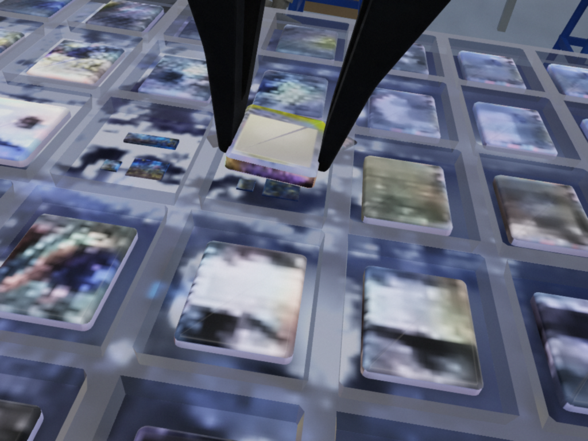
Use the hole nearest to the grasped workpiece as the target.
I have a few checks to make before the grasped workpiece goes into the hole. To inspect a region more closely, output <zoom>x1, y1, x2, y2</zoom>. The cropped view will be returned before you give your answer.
<zoom>140, 40, 380, 280</zoom>
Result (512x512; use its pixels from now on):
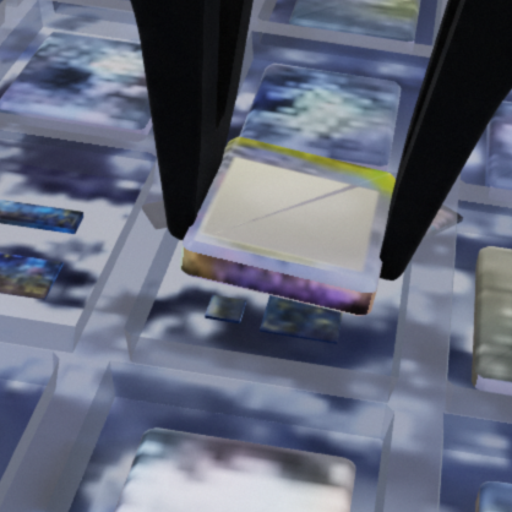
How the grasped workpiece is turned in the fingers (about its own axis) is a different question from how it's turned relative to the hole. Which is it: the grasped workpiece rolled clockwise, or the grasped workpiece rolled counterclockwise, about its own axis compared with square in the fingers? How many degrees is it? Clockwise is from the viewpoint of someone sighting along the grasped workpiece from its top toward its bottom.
0 deg
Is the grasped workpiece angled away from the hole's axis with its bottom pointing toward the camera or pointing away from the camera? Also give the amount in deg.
1 deg toward
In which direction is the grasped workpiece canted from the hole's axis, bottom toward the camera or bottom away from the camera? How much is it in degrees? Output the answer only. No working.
1 deg toward
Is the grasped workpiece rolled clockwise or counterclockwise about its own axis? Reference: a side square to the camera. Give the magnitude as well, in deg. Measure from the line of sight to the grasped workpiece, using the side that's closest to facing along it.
3 deg clockwise
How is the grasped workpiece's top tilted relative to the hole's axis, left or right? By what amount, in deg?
5 deg right
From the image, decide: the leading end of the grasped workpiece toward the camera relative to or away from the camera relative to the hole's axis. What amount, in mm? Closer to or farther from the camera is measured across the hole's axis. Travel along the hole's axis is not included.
1 mm away
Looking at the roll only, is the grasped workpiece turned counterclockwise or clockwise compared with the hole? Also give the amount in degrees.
1 deg clockwise
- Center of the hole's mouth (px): (286, 256)
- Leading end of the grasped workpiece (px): (292, 236)
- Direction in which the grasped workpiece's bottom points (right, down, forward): [-0.19, 0.75, 0.63]
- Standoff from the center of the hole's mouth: 3 mm
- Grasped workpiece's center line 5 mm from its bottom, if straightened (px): (295, 206)
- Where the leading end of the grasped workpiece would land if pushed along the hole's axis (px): (290, 254)
